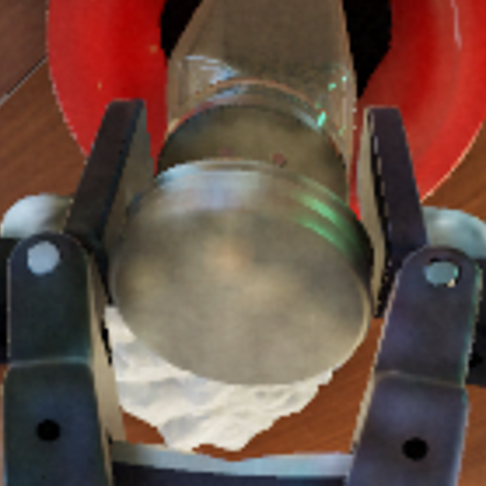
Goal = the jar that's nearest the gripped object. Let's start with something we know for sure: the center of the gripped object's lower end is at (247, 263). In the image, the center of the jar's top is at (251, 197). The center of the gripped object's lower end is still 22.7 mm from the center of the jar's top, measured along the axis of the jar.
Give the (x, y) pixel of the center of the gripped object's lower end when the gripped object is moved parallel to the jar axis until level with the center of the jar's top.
(254, 198)
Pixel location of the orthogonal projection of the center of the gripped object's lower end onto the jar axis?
(244, 261)
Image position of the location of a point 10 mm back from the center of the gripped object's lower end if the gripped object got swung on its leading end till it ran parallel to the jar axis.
(243, 298)
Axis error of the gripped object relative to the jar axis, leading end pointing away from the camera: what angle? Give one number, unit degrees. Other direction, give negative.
-6
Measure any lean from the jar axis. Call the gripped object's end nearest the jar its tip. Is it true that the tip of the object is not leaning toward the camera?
No
